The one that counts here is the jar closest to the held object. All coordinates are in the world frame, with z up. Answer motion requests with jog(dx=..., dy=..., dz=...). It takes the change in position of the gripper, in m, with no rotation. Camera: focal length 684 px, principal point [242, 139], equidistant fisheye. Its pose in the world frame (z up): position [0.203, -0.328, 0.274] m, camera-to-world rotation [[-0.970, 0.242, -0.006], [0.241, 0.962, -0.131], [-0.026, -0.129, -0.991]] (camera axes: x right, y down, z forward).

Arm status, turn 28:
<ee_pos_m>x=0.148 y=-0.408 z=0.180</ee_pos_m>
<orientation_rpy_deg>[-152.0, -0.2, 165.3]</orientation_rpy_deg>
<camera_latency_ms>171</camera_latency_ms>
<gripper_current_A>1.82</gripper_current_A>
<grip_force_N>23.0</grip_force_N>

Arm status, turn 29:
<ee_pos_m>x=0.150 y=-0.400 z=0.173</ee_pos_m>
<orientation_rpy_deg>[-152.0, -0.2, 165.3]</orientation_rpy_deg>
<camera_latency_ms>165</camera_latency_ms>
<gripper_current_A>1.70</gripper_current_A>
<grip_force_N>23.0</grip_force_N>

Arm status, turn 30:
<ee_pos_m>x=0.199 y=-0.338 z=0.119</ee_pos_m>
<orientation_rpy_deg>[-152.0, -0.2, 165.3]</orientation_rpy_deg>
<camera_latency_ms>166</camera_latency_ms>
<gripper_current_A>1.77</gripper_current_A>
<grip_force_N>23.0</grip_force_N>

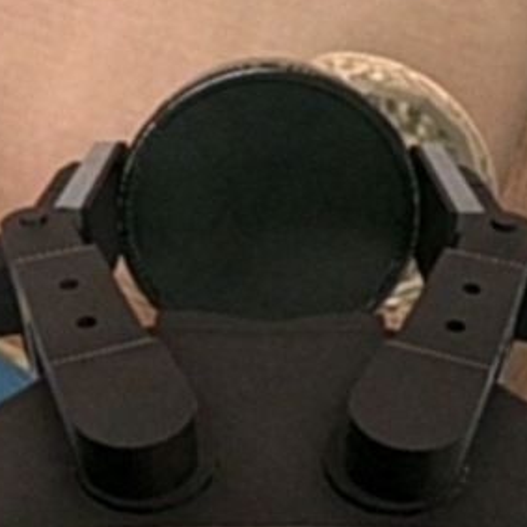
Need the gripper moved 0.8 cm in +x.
jog(dx=0.008, dy=0.000, dz=0.000)
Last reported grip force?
23.0 N
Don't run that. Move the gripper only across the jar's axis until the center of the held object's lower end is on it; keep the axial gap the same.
jog(dx=-0.029, dy=0.004, dz=0.000)
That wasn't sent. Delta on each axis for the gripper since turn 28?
x=0.051 y=0.070 z=-0.061
